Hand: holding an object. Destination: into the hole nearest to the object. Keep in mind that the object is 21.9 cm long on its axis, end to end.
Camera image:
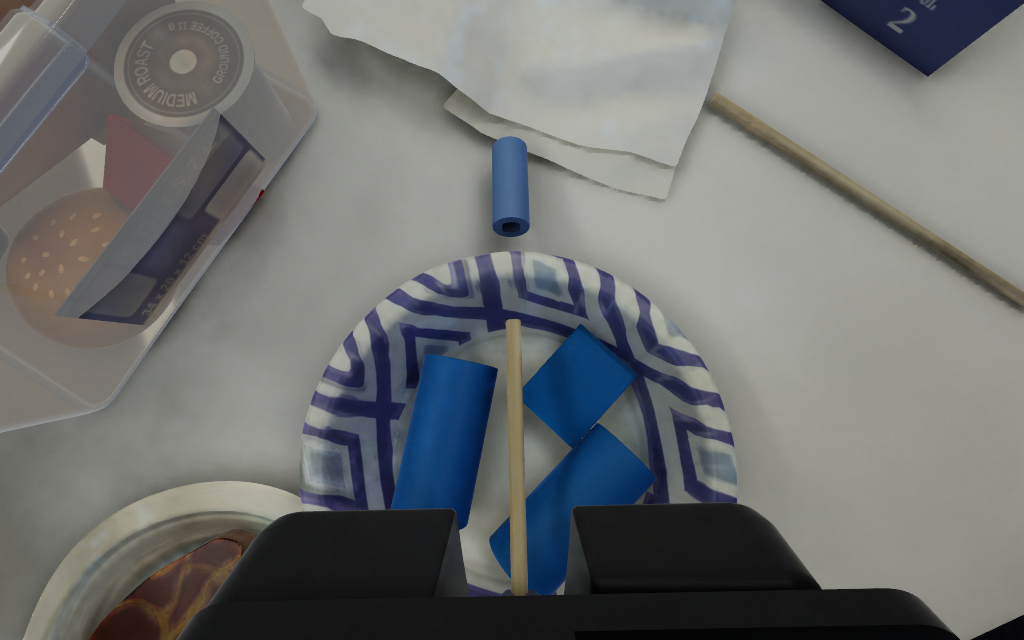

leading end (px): [513, 321]
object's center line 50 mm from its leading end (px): [516, 467]
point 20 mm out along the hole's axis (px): [512, 272]
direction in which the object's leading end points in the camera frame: [-0.02, -0.95, 0.32]
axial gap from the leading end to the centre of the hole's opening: 4.09 cm
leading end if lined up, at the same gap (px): [513, 324]
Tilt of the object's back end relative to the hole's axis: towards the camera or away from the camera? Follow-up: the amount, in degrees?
away, 1.5°
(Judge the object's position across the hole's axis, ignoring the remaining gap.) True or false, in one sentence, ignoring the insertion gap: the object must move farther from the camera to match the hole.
True, it must move farther from the camera.
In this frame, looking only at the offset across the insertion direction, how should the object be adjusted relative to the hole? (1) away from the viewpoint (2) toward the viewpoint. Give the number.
1
